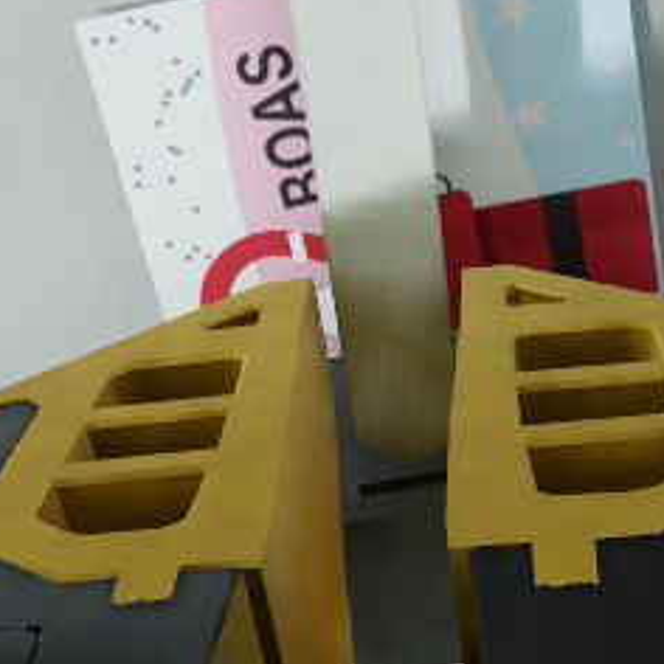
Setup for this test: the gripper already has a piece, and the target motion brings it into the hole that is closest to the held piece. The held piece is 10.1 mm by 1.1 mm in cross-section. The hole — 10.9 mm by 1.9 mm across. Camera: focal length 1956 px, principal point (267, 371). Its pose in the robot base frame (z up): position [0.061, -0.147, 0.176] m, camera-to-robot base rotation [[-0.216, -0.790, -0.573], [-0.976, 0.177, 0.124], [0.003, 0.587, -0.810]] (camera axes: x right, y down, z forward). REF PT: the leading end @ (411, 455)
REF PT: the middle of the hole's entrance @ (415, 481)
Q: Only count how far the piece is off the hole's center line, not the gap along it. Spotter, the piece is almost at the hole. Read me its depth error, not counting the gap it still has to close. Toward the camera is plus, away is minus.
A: -2.3 mm
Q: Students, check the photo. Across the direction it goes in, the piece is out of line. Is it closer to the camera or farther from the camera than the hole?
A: Farther
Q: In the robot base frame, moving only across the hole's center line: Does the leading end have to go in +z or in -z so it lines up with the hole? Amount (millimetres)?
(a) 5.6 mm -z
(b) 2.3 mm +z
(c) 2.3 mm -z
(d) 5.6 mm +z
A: b
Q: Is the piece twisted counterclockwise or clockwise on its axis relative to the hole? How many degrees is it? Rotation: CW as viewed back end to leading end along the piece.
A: 0°
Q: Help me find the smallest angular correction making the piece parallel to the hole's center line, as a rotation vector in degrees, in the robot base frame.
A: [0, -1, 4]
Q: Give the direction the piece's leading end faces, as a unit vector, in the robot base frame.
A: [-1.00, 0.07, 0.02]
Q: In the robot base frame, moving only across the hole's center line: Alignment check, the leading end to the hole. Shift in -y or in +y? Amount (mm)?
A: 0.0 mm
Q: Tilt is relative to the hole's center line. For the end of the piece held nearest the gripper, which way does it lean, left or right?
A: right
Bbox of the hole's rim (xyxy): [357, 464, 474, 498]
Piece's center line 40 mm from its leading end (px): (361, 70)
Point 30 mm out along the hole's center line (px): (354, 210)
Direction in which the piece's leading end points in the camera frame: [0.14, 0.81, 0.57]
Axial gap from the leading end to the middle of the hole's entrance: 1.3 mm
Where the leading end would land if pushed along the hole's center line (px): (413, 465)
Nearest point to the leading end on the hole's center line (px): (413, 471)
